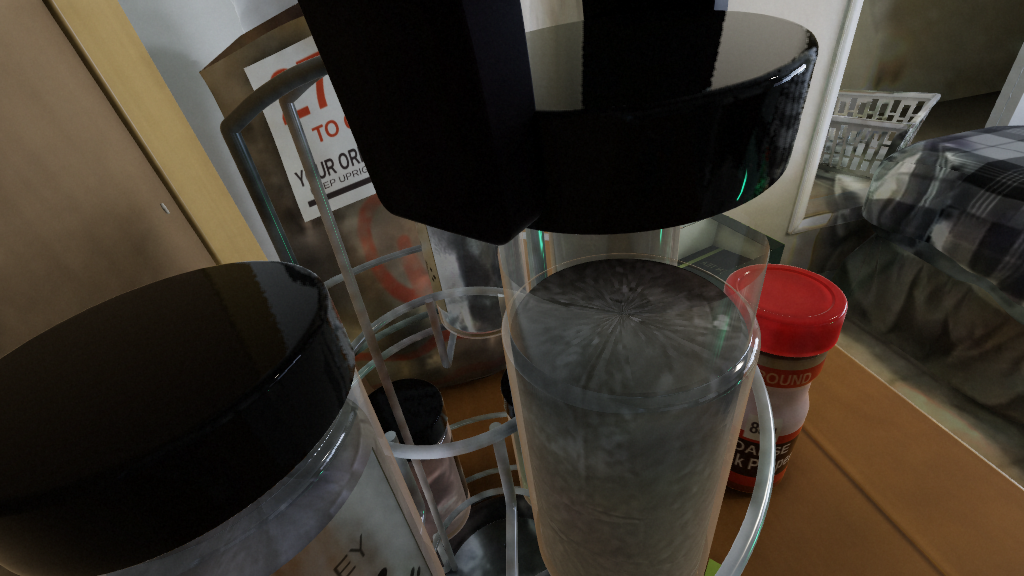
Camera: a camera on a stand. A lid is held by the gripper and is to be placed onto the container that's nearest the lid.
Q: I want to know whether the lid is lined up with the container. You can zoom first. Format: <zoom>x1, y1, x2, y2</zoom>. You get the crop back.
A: <zoom>290, 10, 830, 550</zoom>
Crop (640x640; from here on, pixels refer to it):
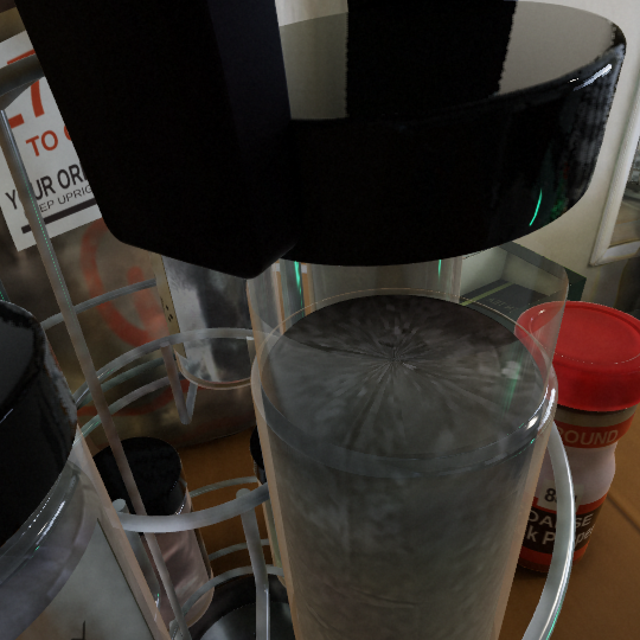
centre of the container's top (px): (393, 356)
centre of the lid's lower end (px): (374, 162)
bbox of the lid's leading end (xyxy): [189, 100, 592, 268]
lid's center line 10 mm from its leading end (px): (374, 72)
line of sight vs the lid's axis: 67°
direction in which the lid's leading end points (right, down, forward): [0.14, 0.76, 0.63]
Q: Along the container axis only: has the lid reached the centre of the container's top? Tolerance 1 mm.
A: no
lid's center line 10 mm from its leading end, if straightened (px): (374, 69)
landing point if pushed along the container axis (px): (375, 354)
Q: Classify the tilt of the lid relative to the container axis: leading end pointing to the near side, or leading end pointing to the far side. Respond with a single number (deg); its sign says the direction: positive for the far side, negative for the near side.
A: 7
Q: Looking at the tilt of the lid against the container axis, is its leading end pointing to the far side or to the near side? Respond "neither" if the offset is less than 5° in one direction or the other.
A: far side
